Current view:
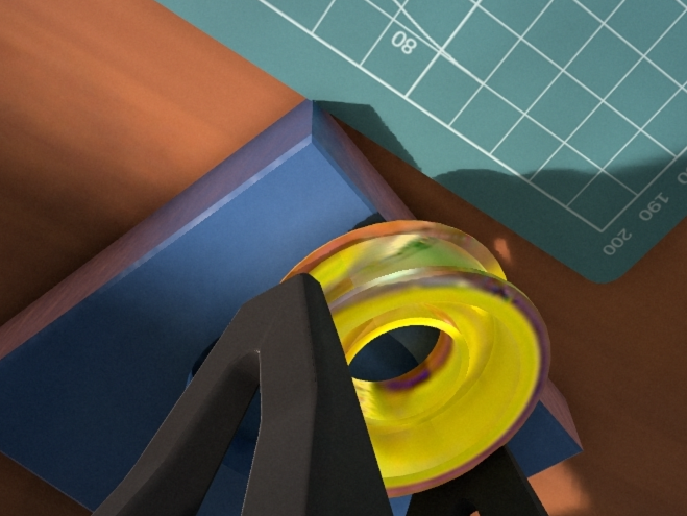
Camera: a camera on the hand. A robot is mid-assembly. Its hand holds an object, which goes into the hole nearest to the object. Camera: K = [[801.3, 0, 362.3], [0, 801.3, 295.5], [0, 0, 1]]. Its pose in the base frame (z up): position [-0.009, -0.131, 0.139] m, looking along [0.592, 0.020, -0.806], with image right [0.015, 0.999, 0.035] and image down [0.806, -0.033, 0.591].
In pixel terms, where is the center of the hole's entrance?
[307, 407]

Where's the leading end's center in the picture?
[386, 336]

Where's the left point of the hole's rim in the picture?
[185, 411]

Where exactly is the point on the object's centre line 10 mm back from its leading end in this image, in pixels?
[402, 371]

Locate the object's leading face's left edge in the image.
[253, 360]

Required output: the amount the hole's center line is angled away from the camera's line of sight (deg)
44

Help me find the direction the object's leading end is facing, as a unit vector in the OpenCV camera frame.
[-0.26, -0.56, 0.78]

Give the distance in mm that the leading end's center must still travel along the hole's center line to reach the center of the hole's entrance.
8 mm

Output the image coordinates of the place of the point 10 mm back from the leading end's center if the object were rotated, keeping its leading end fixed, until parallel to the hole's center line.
[389, 373]

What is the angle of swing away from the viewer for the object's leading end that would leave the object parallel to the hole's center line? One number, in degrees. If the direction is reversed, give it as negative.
0

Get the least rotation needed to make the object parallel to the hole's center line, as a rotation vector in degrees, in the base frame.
[13, 0, 0]

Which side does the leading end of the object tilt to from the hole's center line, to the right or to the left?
left

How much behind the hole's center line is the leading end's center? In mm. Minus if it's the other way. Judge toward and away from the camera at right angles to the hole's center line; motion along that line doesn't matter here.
-25

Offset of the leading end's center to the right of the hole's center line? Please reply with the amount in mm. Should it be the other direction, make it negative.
+16

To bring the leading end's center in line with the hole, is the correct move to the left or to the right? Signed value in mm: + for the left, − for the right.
+16

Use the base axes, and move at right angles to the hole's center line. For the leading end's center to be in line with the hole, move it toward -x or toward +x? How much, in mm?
25 mm +x

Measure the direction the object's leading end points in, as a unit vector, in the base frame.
[0.01, -0.23, -0.97]
